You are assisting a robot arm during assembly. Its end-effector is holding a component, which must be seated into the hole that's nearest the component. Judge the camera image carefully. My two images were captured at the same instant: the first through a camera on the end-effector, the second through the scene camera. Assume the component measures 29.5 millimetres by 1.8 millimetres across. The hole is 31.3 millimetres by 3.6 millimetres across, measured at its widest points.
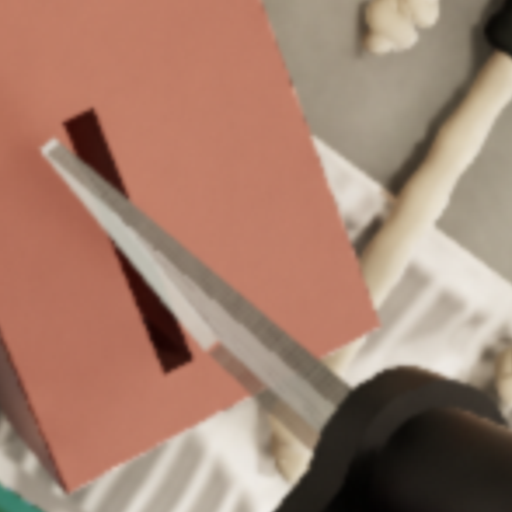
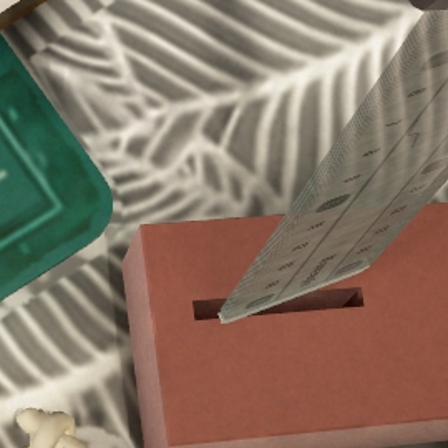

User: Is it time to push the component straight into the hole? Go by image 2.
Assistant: Not yet. Roll the component 16° clockwise, as seen from its rear end. Shift the component 1.7 mm to the left and 1.2 mm toward the bottom of the picture. Then slide it straight in.
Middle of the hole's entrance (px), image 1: (129, 243)
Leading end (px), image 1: (123, 239)
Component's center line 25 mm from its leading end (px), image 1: (200, 308)
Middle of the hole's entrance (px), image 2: (279, 303)
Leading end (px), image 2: (291, 293)
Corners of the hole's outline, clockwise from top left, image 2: (192, 300), (361, 286), (364, 306), (194, 320)
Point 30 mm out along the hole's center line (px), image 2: (319, 256)
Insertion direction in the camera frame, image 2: [-0.18, 0.25, 0.95]
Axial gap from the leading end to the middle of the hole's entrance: 2.7 mm
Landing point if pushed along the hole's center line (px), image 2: (288, 297)
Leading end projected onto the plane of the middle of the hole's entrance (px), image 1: (115, 232)
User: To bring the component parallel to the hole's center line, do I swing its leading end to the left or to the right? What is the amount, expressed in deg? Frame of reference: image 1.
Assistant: 1° left
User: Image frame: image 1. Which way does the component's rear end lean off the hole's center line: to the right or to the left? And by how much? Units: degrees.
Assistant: 1° left
